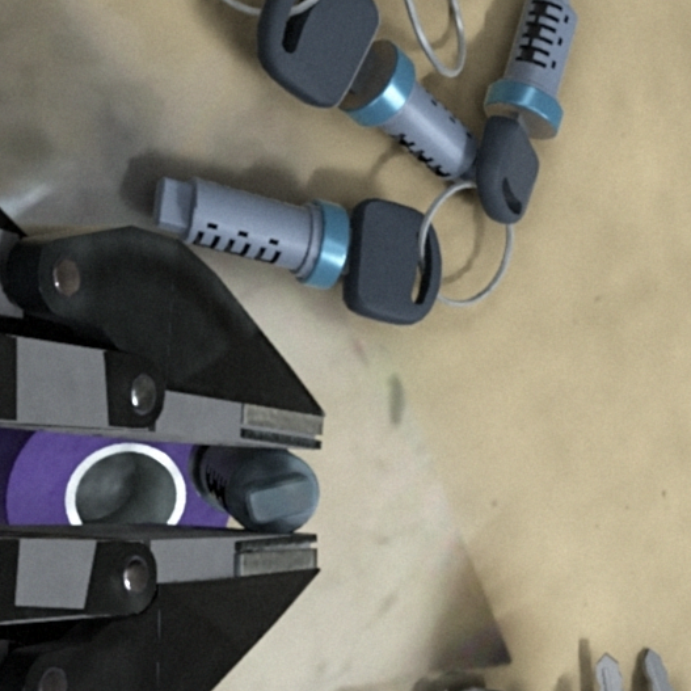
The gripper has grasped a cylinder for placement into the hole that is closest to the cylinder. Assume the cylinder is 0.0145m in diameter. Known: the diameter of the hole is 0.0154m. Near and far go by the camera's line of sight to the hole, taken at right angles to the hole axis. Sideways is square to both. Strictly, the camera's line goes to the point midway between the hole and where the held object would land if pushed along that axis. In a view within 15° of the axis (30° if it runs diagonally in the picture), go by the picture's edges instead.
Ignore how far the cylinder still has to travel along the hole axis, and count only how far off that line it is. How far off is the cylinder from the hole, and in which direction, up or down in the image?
12.1 mm up
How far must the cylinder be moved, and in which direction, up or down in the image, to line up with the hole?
12.1 mm down
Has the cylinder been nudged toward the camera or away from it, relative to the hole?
Away from it
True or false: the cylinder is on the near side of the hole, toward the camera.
False
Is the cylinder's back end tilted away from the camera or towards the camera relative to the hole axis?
Towards
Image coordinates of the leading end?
(237, 465)
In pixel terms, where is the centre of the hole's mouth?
(127, 498)
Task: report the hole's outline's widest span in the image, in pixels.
104 px
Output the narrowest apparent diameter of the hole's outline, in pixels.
92 px
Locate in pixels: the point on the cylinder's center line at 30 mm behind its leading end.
(281, 499)
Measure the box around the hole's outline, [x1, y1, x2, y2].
[74, 451, 177, 544]
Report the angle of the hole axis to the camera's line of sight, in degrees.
22 degrees
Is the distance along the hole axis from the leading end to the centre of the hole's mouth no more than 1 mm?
No
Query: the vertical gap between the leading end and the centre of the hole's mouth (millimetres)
14.9 mm
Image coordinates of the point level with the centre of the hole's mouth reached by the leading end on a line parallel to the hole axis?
(199, 449)
